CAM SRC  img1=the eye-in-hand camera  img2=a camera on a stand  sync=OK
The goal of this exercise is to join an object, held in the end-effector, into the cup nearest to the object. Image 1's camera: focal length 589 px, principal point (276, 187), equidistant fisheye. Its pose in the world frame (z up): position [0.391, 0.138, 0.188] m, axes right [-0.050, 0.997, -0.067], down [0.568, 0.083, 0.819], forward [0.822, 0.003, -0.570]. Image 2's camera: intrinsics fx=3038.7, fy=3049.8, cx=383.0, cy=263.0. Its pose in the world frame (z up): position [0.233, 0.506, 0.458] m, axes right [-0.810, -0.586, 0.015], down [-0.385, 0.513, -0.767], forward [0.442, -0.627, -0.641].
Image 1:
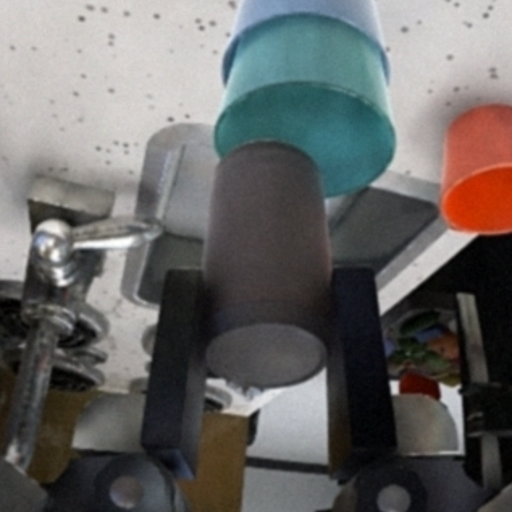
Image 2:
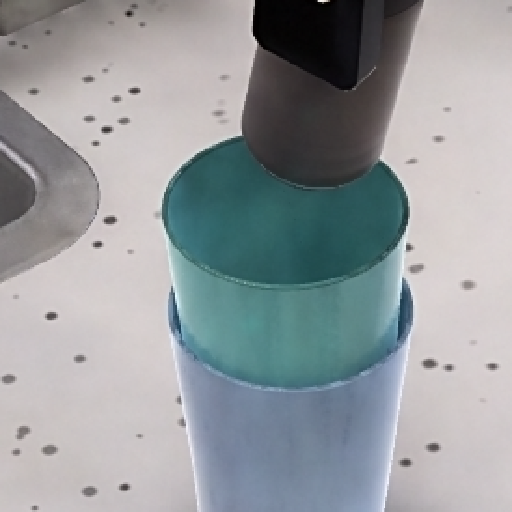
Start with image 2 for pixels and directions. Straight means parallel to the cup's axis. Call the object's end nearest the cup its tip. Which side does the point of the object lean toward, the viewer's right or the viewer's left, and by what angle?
The viewer's left, 9°

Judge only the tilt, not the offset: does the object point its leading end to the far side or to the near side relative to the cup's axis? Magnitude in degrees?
12° to the far side

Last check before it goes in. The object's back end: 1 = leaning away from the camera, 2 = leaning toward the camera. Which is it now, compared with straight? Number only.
2

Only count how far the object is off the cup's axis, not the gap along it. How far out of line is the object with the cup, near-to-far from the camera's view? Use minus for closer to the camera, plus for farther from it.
+7.9 mm

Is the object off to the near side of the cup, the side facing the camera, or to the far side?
far
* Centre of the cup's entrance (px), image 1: (304, 147)
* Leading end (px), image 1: (267, 176)
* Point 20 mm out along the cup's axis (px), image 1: (301, 211)
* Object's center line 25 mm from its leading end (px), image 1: (266, 248)
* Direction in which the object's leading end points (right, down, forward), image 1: [-0.01, -0.66, 0.75]
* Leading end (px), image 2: (309, 143)
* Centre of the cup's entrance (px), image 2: (285, 208)
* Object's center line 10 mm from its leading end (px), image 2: (318, 109)
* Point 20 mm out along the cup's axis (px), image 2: (285, 125)
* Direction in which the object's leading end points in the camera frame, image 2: [-0.18, 0.62, 0.77]
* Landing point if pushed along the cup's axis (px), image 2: (309, 182)
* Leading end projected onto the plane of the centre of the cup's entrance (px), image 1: (269, 146)

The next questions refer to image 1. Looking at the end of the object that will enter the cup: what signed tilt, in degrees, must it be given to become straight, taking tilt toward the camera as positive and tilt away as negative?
14°

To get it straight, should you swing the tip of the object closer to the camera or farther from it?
closer
